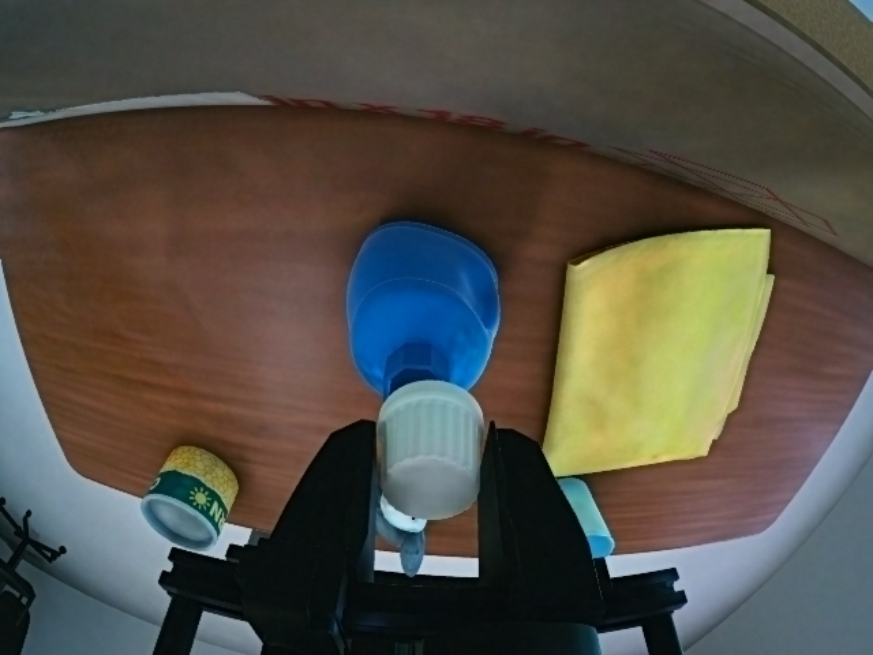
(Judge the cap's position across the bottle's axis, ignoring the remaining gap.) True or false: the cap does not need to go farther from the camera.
False
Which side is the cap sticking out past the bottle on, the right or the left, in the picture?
right
